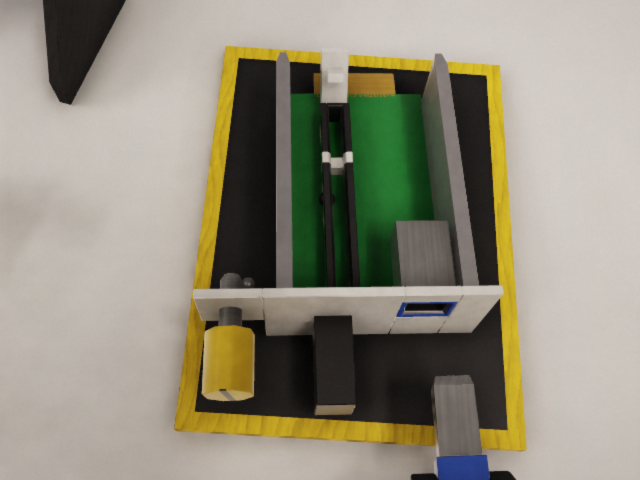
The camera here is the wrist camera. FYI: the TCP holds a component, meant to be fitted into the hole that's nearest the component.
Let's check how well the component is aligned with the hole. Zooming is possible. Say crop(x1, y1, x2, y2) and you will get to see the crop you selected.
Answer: crop(290, 210, 560, 480)
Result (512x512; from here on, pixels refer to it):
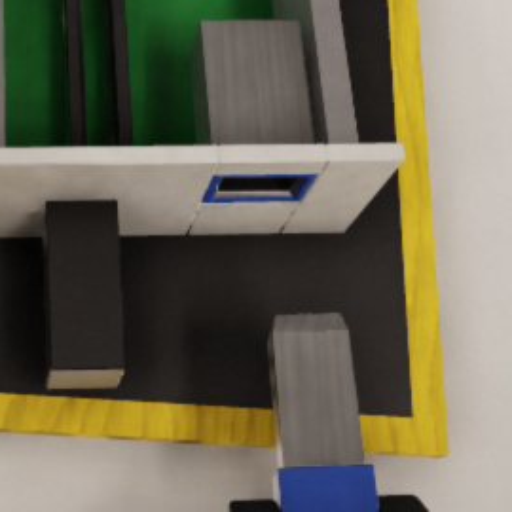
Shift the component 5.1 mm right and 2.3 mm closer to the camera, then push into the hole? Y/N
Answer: No. That move goes the wrong way. Roll the component 8 degrees clockwise, as seen from its tail end. Shift the component 5.1 mm left and 2.3 mm closer to the camera. Then guide it straight in.
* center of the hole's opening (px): (258, 189)
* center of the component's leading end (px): (305, 318)
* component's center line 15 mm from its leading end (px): (315, 416)
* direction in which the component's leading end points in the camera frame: [-0.02, -0.91, 0.42]
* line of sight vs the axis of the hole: 71 degrees
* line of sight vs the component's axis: 78 degrees
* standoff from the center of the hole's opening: 21.4 mm
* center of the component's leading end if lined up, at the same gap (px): (271, 317)
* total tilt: 1 degree
